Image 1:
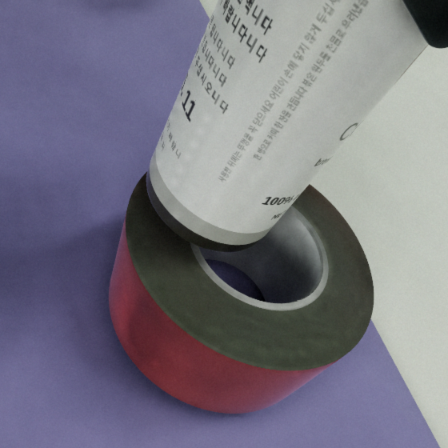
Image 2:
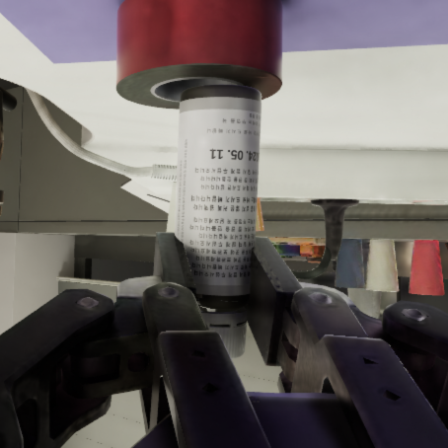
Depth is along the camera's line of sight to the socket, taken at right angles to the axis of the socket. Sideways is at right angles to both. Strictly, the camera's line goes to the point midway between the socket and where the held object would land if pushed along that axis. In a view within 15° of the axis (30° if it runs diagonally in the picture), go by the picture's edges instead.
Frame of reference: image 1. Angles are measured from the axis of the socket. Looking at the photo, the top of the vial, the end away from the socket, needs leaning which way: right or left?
left
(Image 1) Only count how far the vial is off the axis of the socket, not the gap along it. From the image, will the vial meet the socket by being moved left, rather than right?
No
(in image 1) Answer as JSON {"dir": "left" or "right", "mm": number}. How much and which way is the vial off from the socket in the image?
{"dir": "left", "mm": 12.7}
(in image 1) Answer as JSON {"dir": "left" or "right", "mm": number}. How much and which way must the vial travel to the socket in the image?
{"dir": "right", "mm": 12.7}
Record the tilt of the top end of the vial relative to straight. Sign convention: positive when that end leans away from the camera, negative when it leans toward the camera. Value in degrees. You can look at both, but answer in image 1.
2°
